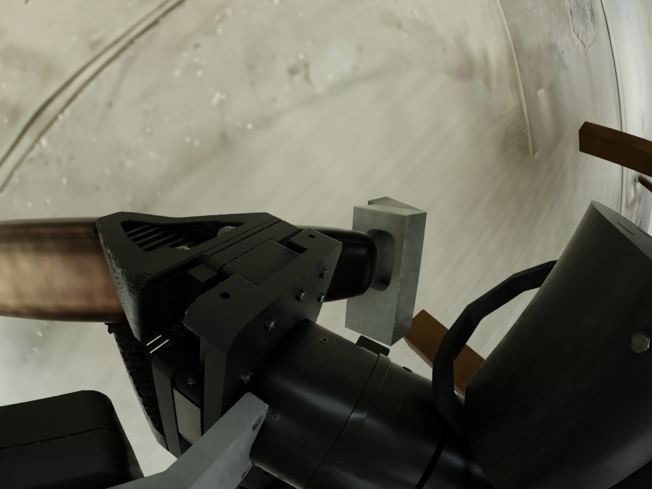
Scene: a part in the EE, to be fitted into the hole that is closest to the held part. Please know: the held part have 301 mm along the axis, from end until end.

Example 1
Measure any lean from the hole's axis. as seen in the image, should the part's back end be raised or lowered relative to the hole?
it should be lowered.
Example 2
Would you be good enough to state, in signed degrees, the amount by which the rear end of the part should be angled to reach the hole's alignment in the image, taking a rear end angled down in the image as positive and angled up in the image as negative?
+13°
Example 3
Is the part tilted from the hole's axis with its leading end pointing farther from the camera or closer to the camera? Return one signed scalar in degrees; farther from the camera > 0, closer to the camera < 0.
-17
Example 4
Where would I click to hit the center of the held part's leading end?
(371, 263)
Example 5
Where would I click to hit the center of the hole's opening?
(377, 260)
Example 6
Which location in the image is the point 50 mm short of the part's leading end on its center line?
(298, 266)
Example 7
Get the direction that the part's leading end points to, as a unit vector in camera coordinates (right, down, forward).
[0.88, 0.00, 0.47]
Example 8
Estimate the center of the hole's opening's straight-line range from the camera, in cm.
21.6 cm
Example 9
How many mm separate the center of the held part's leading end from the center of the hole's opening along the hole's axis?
11 mm
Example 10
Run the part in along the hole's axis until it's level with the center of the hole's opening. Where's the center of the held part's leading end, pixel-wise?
(380, 260)
